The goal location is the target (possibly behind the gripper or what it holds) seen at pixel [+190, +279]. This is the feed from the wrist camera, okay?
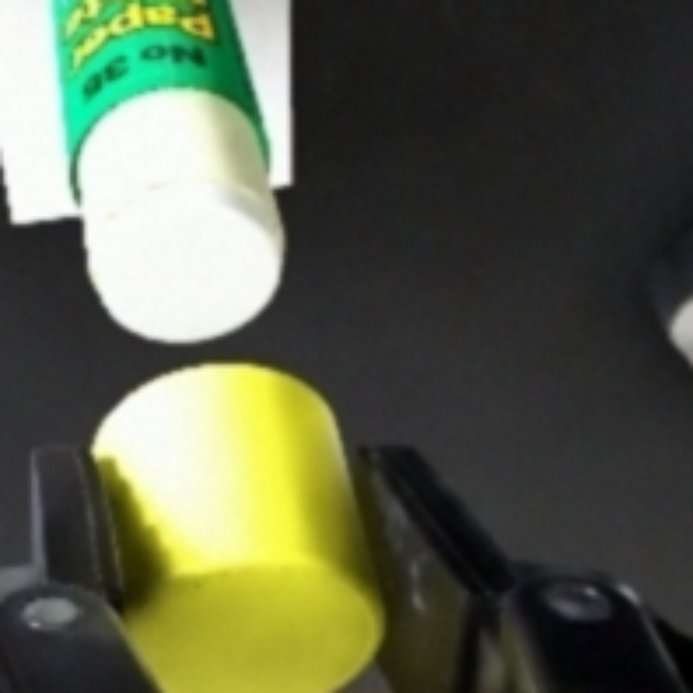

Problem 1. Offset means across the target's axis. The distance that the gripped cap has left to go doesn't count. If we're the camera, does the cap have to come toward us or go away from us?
toward us
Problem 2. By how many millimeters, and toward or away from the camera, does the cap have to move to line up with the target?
4.7 mm toward the camera.
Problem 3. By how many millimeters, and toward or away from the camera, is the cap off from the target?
4.7 mm away from the camera.
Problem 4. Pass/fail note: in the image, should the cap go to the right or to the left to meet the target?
To the right
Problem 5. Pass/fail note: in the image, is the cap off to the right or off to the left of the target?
Off to the left
